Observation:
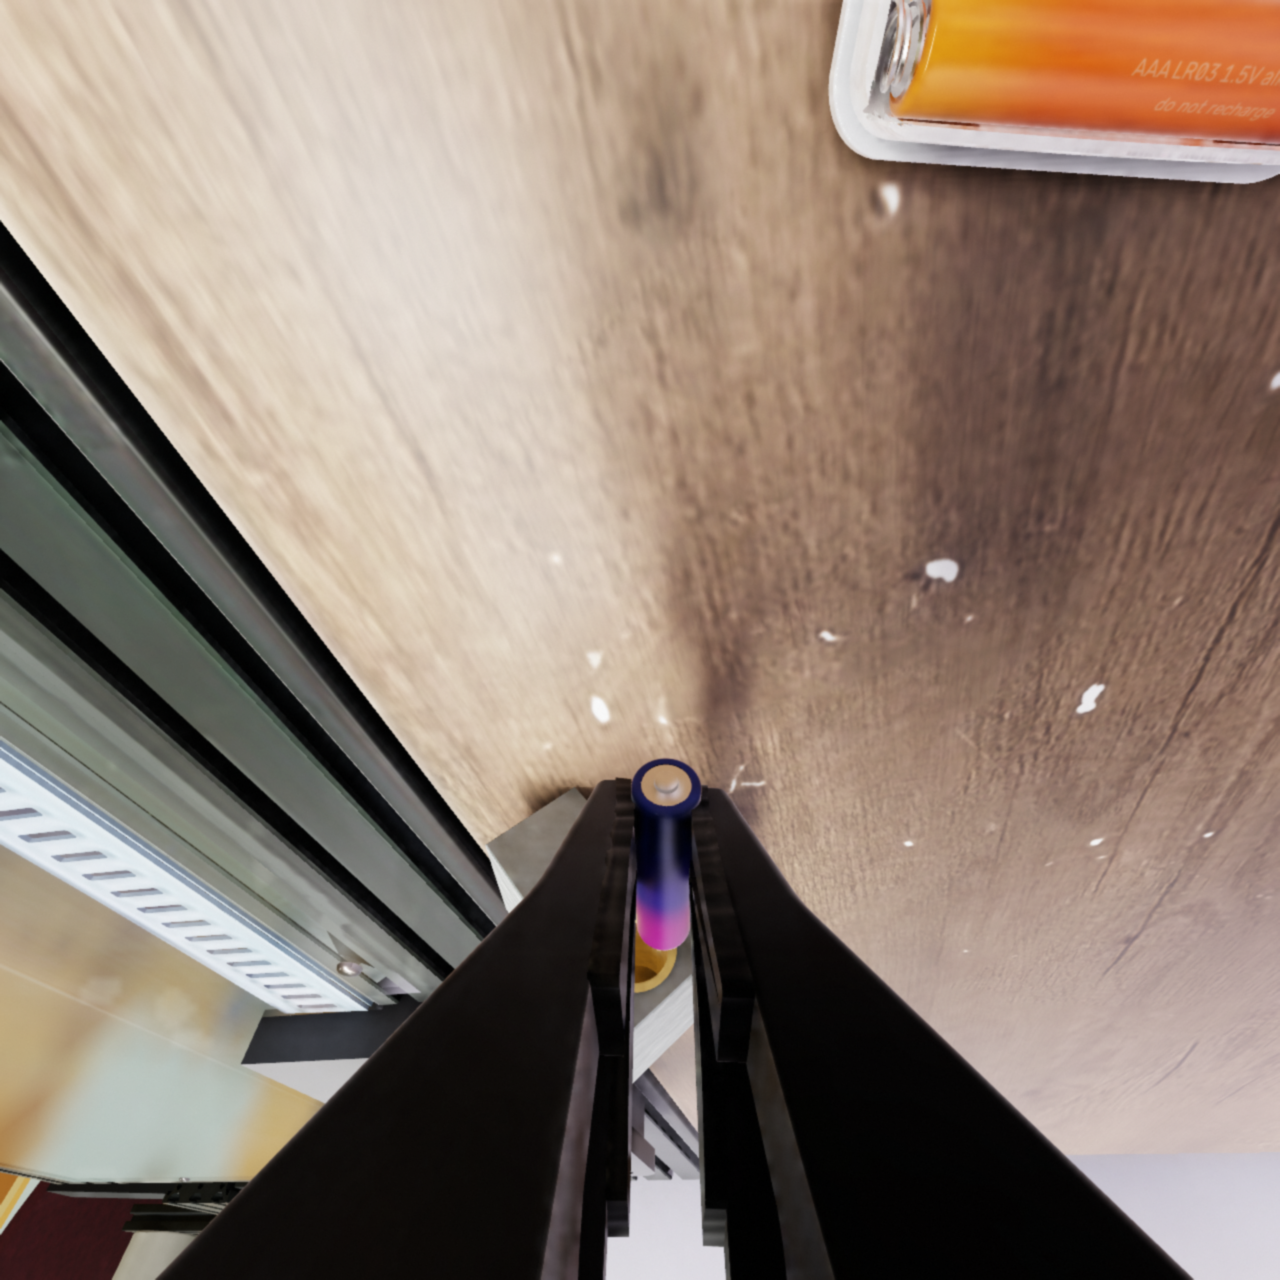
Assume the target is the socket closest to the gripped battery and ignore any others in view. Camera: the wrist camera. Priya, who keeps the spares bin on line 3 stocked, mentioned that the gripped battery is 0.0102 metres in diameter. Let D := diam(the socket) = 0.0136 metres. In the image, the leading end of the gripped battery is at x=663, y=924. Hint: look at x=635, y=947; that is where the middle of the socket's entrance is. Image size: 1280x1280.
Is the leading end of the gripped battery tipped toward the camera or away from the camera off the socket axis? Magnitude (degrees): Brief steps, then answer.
Leading end at x=663, y=924
30 mm back along its center line: x=665, y=836
If it were straight, that would be at x=665, y=838
The difference has a component of 1.9 px away from the camera
At about 5.67 px/mm, that's 1.9 / 5.67 = 0.3 mm
Its rear end leans asin(0.3 / 30) = 1° that way, so its leading end points toward the camera
=> Toward, 1°
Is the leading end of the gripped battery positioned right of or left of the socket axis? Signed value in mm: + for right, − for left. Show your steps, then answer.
Leading end at x=663, y=924, socket at x=635, y=947
Gap along the axis ≈ 11.5 mm
Pushed straight in, it lands at x=662, y=950
Its miss has a component of 27.1 px right
Scale that way ≈ 4.91 px/mm
Offset = 27.1 / 4.91 = 5.5 mm
=> 5.5
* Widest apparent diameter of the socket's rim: 69 px
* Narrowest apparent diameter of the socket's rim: 66 px
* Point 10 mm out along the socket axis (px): x=634, y=924
